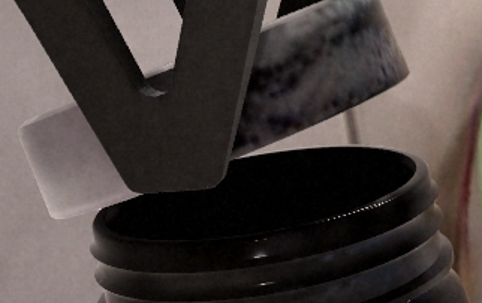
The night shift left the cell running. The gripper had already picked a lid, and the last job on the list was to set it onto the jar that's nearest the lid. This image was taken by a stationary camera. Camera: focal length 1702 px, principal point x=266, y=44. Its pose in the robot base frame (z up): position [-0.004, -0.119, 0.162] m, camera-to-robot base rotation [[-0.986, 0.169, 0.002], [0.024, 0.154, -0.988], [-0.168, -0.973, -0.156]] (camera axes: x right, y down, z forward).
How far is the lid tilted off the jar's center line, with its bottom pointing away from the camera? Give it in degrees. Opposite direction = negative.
-8
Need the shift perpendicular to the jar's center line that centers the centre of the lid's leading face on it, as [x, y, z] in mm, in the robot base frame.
[-3.3, 1.7, 0.0]
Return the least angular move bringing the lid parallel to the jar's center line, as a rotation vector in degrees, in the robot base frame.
[-8, -12, 0]
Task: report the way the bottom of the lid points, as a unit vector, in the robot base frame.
[-0.21, 0.14, -0.97]
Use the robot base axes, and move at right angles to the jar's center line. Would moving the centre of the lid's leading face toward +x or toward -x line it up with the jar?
-x
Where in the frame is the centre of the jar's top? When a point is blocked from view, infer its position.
x=259, y=190
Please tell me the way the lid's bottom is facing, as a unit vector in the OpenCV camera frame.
[0.37, 0.93, 0.02]
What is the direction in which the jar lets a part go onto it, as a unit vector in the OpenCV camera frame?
[0.17, 0.97, 0.16]
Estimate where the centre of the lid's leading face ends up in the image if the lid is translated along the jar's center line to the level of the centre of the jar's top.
x=239, y=191
